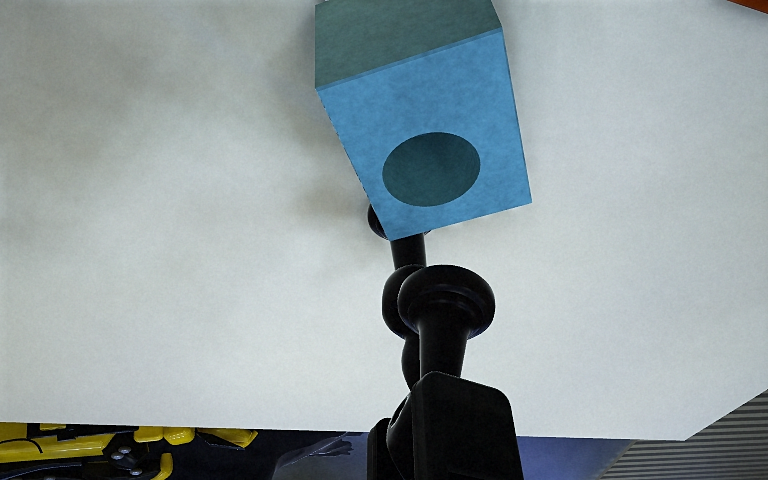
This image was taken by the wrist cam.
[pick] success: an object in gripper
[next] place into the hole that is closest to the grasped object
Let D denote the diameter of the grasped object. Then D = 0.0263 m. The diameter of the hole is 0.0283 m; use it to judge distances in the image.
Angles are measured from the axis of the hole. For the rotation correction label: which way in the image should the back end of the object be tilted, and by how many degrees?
Right, 11.1°
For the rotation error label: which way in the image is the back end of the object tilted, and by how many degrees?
Left, 11.1°
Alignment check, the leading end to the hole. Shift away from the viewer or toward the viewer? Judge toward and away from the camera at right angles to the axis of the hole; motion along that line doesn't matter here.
Toward
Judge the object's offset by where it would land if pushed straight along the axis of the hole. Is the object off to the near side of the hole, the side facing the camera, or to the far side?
far
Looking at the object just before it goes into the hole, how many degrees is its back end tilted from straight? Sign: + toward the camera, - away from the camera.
+8.7°
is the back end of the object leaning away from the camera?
no
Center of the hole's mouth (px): (431, 171)
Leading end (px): (446, 296)
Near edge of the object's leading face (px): (441, 262)
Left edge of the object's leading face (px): (400, 298)
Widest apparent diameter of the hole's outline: 99 px
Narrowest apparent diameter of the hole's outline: 73 px
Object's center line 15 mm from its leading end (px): (443, 340)
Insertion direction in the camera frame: [-0.08, -0.75, 0.66]
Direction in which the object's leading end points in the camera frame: [0.14, -0.67, 0.73]
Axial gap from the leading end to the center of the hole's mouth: 31.6 mm
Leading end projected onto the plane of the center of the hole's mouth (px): (431, 213)
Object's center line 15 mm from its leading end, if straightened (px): (455, 344)
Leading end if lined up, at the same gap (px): (448, 256)
